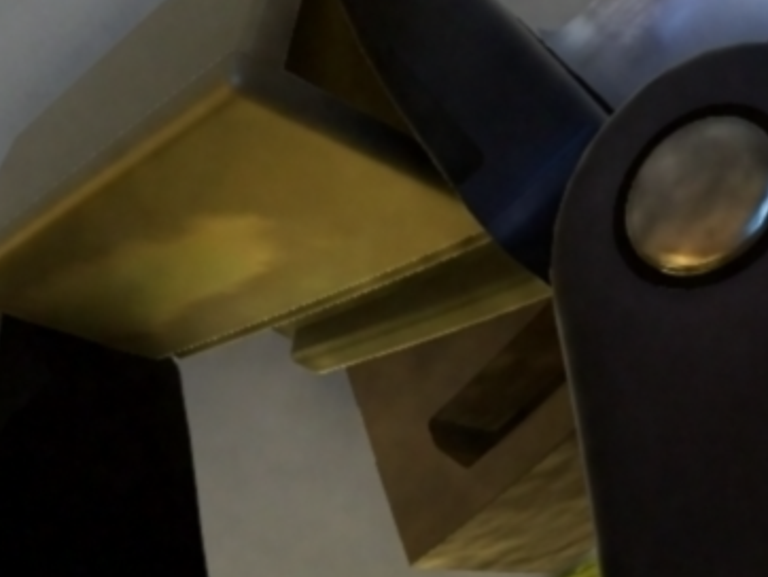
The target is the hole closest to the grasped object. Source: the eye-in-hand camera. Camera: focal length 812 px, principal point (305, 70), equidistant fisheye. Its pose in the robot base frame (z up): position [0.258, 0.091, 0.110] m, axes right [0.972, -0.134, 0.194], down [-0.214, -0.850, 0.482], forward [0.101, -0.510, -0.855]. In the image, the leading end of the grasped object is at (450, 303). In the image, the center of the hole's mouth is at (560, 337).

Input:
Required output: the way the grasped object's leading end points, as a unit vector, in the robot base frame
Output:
[0.62, -0.78, 0.08]
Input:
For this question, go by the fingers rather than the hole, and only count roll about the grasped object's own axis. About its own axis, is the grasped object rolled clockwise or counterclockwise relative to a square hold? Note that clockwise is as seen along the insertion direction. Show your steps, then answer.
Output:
Across its leading end, its midline runs from (448, 337) to (452, 270)
Square in the fingers, that would run from (461, 329) to (439, 278)
So it's rolled about 25° clockwise
Final answer: clockwise
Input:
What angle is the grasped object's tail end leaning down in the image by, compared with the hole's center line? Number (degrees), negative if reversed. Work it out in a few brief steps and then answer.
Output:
Leading end at (450, 303)
30 mm back along its center line: (223, 146)
If it were straight, that would be at (192, 202)
The difference has a component of 63.5 px up in the image
At about 11.9 px/mm, that's 63.5 / 11.9 = 5.3 mm
Its tail end leans asin(5.3 / 30) = 10° that way, so its leading end points down in the image
Final answer: -10
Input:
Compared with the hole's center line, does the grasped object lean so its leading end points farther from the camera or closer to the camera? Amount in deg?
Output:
1° farther
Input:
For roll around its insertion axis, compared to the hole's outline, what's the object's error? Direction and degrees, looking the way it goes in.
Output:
Clockwise 24°
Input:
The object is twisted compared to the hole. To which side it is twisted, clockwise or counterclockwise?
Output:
Clockwise
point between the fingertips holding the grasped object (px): (235, 165)
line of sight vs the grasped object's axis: 49°
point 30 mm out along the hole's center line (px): (360, 264)
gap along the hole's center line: 17.7 mm
